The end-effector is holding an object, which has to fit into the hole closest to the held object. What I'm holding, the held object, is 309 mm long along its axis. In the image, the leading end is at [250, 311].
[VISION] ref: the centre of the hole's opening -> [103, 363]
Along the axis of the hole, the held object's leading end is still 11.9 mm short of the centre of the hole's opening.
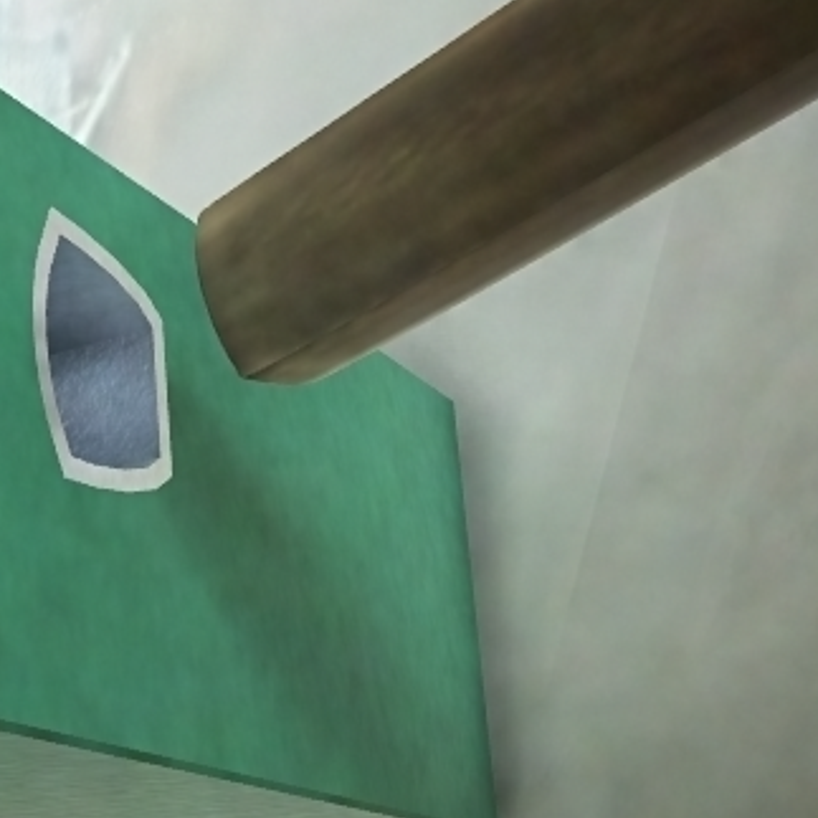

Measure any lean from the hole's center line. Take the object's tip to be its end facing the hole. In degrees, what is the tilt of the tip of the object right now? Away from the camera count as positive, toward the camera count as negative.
+6.0°
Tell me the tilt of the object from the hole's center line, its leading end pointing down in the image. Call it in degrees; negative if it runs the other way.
13.9
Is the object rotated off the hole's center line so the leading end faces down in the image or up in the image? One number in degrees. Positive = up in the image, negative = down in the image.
-13.9
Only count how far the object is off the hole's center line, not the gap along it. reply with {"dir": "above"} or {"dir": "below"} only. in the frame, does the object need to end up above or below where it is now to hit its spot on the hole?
{"dir": "below"}
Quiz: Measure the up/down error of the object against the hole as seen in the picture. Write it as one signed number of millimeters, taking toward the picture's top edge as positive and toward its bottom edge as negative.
+1.0 mm
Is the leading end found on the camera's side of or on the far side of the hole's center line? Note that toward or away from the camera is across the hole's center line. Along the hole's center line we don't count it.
far side
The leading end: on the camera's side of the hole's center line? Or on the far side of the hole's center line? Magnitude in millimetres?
far side, 2.9 mm
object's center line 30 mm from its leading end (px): [588, 108]
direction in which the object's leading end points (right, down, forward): [-0.71, 0.39, 0.59]
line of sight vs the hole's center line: 61.7°
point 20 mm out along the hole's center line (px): [337, 301]
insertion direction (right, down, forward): [-0.85, 0.18, 0.50]
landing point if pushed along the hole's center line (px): [117, 347]
